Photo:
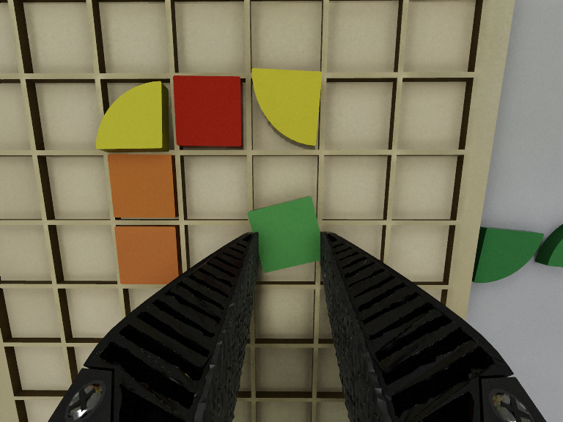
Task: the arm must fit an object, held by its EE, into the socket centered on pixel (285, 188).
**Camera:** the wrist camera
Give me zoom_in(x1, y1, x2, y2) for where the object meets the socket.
zoom_in(170, 100, 450, 380)
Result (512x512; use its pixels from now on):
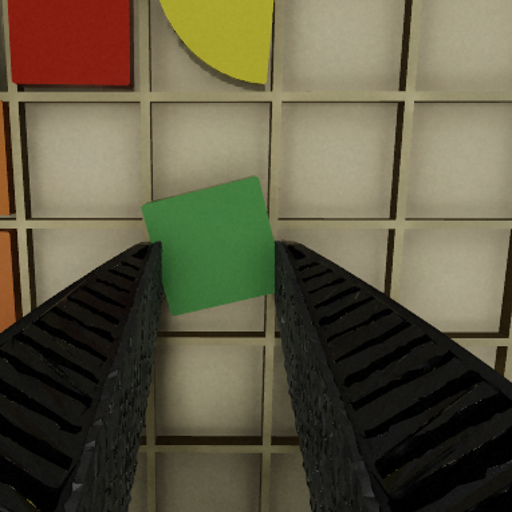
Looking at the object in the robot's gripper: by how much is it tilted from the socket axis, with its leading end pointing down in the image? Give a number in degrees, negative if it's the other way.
-0.4
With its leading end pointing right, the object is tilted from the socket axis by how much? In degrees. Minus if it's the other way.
1.5
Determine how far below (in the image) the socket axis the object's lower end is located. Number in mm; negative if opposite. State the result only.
19
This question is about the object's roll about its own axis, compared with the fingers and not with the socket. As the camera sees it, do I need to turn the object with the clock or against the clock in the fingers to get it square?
with
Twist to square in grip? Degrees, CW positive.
+13.9°
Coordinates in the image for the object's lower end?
[213, 243]
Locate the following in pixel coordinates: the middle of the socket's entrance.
[210, 161]
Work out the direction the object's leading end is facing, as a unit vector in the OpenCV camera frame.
[0.03, -0.14, 0.99]
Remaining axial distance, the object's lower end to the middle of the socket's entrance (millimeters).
Hard to tell from nearly end-on: roughly 1 to 12 mm. A side view would settle it.
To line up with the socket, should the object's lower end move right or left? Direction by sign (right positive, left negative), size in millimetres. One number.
-1
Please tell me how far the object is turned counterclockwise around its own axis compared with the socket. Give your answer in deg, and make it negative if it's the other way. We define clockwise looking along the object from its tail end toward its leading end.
14.6
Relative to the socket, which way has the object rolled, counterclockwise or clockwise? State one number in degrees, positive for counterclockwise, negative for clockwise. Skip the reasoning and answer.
14.6
